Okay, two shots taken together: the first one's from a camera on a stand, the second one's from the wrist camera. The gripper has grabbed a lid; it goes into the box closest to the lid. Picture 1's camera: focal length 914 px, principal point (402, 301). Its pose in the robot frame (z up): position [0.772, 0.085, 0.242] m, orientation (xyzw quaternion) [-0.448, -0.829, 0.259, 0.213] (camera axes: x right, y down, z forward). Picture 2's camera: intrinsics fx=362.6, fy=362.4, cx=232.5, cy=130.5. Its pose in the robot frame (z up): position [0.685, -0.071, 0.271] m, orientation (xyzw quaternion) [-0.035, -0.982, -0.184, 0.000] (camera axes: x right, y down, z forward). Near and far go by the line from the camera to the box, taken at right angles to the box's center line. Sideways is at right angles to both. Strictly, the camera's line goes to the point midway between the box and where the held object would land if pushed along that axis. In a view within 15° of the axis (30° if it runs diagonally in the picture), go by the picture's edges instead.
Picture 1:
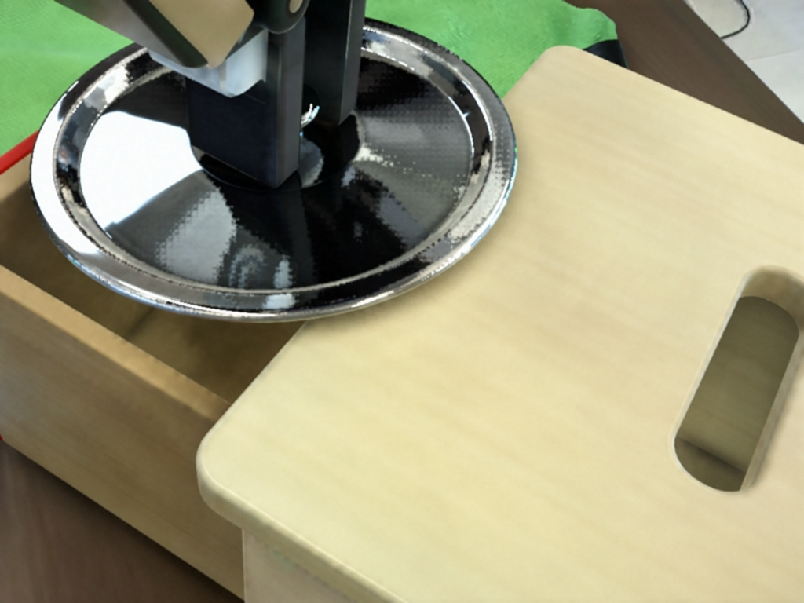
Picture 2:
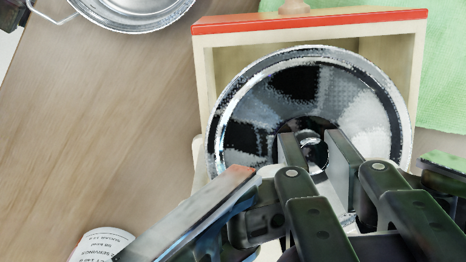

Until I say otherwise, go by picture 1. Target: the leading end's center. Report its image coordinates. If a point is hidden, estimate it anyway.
(279, 148)

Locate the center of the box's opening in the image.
(317, 213)

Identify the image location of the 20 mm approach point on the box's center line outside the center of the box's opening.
(321, 146)

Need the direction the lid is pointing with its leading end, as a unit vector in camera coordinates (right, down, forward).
[-0.02, 0.67, 0.75]

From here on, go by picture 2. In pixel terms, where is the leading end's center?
(306, 149)

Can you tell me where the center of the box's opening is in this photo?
(308, 146)

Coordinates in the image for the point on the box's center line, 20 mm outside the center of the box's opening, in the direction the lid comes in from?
(316, 163)

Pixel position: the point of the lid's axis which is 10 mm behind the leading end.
(310, 155)

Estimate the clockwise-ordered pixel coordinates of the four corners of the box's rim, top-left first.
(203, 47), (416, 32), (394, 228), (221, 239)

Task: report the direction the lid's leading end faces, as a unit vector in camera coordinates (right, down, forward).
[0.00, -0.25, 0.97]

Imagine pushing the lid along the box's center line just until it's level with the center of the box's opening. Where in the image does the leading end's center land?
(299, 134)

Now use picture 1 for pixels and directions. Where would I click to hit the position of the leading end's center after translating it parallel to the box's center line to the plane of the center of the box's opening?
(277, 210)

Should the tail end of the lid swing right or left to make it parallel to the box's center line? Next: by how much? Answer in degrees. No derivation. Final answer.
6° right

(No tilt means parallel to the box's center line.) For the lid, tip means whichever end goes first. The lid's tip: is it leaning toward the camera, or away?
toward

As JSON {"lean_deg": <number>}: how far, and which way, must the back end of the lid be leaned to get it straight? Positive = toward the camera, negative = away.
{"lean_deg": 3}

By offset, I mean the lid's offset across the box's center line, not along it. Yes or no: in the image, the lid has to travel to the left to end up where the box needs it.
No

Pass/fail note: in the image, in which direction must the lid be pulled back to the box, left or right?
Right

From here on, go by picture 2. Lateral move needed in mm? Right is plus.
1.2 mm

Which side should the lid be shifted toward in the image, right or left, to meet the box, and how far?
Right, 1.2 mm

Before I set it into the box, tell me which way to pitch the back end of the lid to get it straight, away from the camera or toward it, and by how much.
Away from the camera by 6°
